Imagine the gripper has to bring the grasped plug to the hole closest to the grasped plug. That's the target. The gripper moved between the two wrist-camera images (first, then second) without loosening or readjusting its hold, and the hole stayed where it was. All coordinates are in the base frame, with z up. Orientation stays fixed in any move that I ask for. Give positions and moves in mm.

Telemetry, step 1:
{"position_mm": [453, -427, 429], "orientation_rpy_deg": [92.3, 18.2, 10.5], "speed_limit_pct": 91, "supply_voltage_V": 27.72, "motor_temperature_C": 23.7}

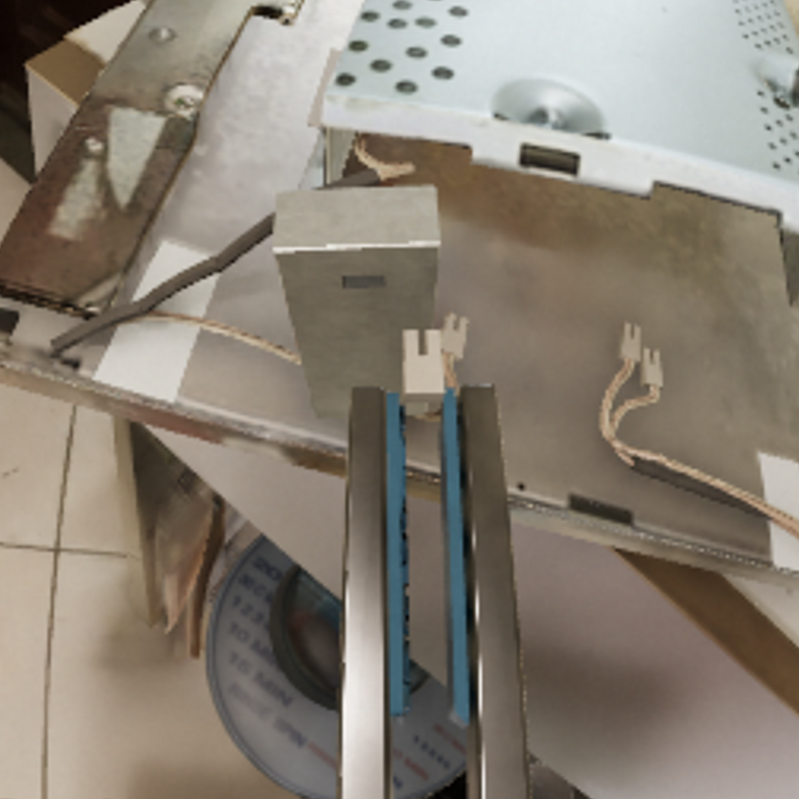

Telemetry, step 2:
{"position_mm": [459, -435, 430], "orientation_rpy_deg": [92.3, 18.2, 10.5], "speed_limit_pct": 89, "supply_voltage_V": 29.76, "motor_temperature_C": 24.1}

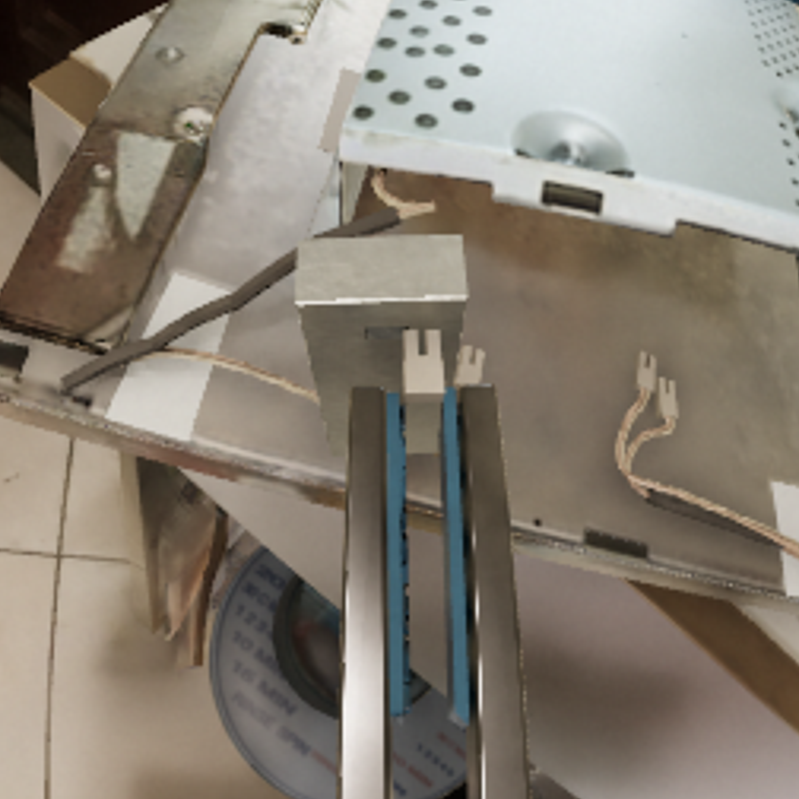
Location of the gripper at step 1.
[453, -427, 429]

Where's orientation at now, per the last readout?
[92.3, 18.2, 10.5]
